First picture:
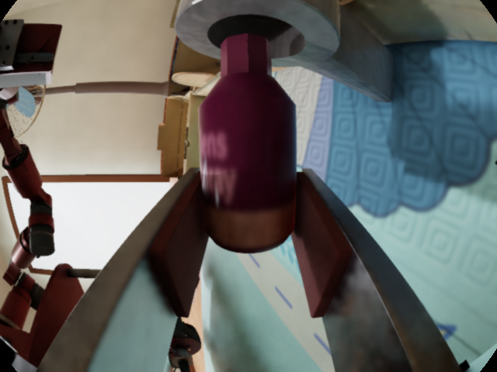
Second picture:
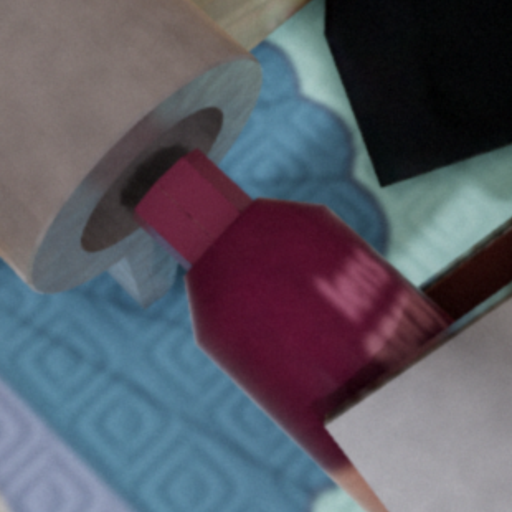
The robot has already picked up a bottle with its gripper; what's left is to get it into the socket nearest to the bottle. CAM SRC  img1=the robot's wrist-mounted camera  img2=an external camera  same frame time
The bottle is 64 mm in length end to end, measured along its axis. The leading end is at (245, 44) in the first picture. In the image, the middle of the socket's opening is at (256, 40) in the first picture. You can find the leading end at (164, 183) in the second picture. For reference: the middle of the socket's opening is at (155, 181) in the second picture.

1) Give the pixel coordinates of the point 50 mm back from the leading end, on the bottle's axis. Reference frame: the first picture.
(249, 194)
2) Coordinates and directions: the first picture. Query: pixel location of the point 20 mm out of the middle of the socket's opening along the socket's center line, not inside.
(249, 95)
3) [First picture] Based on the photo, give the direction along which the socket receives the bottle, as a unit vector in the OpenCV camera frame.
[0.11, -0.96, -0.24]
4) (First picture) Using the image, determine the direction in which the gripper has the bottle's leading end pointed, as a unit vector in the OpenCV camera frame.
[-0.02, -0.97, -0.25]
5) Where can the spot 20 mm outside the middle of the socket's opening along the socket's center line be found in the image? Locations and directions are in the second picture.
(238, 262)
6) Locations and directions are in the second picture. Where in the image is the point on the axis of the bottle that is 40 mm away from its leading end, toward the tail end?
(342, 351)
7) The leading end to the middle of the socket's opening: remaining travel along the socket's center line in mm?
2 mm
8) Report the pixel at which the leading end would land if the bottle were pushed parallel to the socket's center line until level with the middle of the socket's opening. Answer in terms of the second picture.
(154, 173)
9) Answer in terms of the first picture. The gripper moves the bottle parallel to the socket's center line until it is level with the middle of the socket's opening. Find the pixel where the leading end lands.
(246, 37)
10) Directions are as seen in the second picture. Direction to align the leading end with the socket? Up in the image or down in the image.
Down
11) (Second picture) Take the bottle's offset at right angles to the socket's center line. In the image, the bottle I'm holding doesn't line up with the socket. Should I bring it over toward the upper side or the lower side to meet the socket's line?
lower
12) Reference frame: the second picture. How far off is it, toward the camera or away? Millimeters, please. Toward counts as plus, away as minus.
+3 mm
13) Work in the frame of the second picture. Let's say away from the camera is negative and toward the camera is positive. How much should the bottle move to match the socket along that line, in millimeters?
-3 mm
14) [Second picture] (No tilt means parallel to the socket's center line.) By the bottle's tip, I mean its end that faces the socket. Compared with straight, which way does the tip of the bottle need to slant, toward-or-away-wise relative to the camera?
Away from the camera
